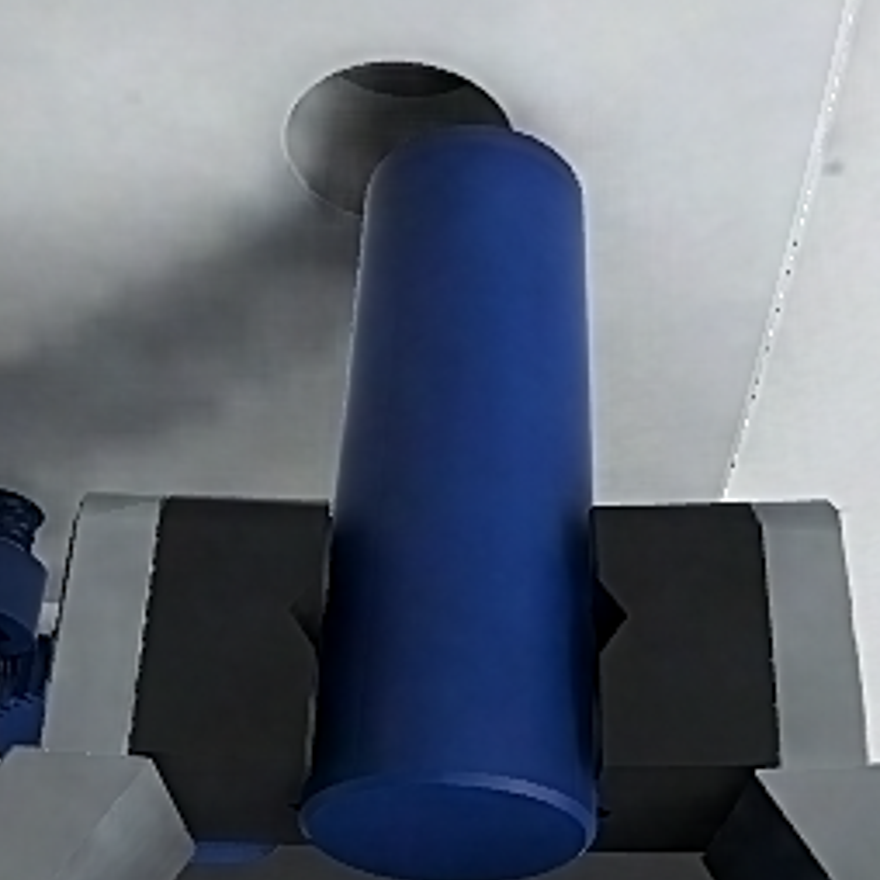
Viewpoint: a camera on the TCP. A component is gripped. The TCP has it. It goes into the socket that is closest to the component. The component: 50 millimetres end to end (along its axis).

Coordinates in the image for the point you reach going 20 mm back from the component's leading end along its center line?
(467, 414)
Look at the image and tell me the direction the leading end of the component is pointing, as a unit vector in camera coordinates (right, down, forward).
[0.10, -0.67, 0.74]
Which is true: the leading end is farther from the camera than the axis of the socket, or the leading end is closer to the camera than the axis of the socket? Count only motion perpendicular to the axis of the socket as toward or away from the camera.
Farther
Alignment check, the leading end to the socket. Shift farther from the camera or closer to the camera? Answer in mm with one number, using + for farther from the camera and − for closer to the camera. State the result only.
-3.6
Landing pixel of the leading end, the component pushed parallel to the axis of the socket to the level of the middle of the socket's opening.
(475, 184)
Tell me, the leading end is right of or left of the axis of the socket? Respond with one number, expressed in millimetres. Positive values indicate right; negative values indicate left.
+5.8
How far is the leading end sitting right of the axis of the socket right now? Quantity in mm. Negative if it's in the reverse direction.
+5.8
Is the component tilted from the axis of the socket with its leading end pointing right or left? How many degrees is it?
0.1° right
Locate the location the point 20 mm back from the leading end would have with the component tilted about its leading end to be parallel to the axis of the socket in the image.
(467, 425)
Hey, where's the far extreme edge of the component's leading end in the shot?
(469, 275)
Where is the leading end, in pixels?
(474, 201)
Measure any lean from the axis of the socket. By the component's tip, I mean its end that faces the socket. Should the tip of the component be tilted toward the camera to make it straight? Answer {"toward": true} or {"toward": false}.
{"toward": true}
